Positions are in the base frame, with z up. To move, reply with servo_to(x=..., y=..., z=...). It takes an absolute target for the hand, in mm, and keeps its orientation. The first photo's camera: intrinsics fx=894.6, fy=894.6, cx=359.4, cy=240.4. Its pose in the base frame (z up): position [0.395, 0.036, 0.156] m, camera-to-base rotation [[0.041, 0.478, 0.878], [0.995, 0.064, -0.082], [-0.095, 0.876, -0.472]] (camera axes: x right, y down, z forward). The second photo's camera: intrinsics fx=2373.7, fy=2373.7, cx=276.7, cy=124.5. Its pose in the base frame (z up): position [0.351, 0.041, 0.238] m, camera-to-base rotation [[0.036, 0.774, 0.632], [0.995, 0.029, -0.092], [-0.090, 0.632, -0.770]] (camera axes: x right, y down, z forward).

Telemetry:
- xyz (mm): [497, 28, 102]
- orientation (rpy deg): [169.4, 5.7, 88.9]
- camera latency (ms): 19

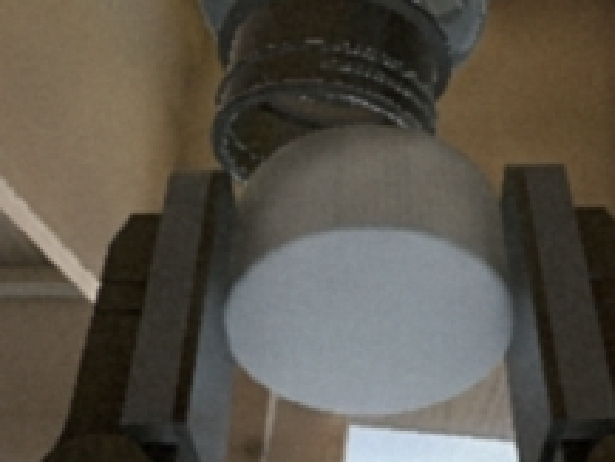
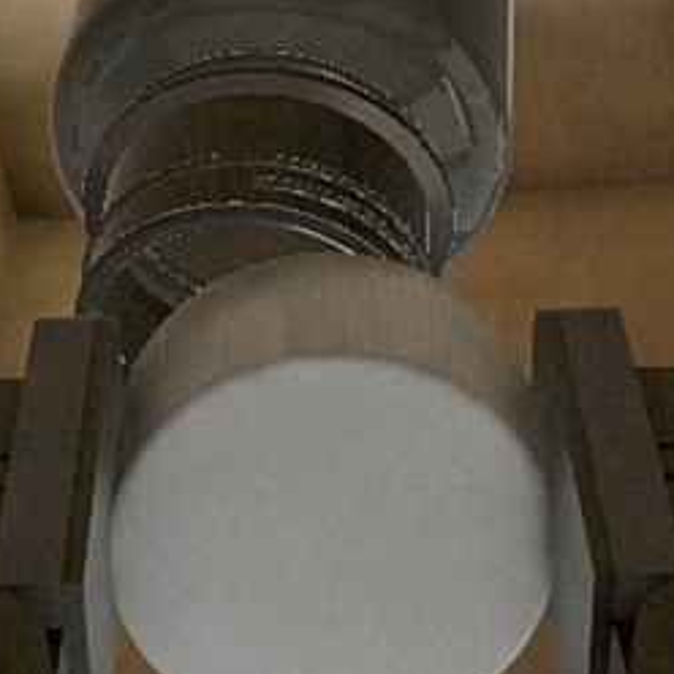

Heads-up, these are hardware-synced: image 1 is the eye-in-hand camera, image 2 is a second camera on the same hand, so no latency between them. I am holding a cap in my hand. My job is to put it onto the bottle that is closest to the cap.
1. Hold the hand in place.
servo_to(x=497, y=28, z=102)

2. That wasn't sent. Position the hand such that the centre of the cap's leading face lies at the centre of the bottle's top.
servo_to(x=497, y=20, z=91)
